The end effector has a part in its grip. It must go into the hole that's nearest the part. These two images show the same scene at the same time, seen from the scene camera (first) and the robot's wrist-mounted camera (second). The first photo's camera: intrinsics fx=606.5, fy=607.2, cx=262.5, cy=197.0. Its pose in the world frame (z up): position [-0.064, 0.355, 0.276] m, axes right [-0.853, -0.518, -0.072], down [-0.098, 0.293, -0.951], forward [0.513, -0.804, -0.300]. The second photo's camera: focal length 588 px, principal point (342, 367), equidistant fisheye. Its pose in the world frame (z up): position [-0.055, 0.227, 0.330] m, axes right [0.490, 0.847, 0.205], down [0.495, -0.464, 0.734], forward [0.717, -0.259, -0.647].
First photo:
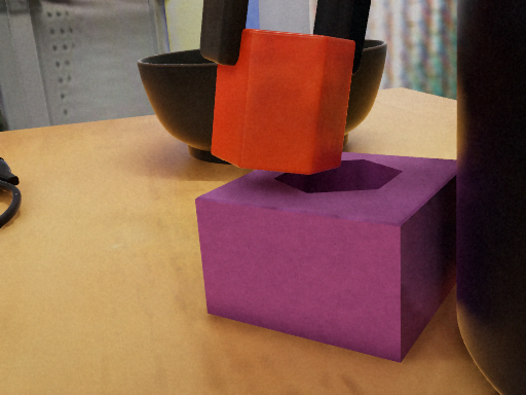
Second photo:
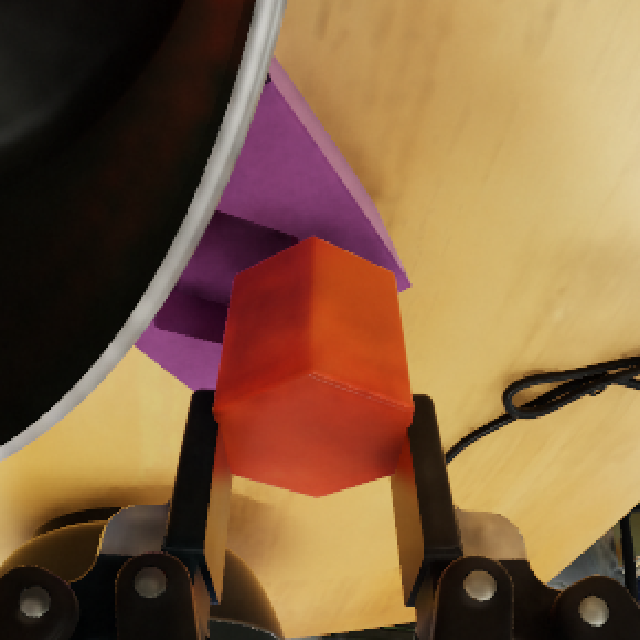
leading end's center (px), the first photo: (275, 161)
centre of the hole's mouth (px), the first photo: (337, 174)
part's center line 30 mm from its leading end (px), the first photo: (284, 67)
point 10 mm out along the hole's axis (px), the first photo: (336, 145)
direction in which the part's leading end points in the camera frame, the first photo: [-0.09, 0.97, 0.23]
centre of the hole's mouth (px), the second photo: (223, 284)
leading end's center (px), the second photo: (315, 307)
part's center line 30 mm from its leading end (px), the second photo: (314, 406)
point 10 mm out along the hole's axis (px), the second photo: (225, 312)
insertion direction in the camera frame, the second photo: [-0.20, -0.73, 0.65]
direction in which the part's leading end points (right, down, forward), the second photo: [-0.03, -0.74, 0.67]
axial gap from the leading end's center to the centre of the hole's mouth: 7.7 mm
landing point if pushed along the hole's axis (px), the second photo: (309, 286)
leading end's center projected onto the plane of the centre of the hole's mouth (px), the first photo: (276, 184)
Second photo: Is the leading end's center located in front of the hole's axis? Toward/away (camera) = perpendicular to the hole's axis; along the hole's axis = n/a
no
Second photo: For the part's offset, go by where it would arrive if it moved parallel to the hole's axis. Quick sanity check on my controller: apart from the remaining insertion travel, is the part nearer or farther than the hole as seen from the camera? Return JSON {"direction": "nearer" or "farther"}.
{"direction": "farther"}
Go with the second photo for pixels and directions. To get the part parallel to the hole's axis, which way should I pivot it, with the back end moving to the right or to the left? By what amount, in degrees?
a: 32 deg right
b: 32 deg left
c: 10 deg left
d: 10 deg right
d
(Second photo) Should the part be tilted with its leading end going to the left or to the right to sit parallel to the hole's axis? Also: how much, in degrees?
left, 10 deg
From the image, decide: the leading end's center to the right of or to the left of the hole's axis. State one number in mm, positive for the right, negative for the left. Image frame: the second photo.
+20.8
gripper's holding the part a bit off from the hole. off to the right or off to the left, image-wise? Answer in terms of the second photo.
to the right
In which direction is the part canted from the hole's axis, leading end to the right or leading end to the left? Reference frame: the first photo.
left
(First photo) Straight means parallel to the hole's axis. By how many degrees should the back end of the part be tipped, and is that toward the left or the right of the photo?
9°, toward the left.
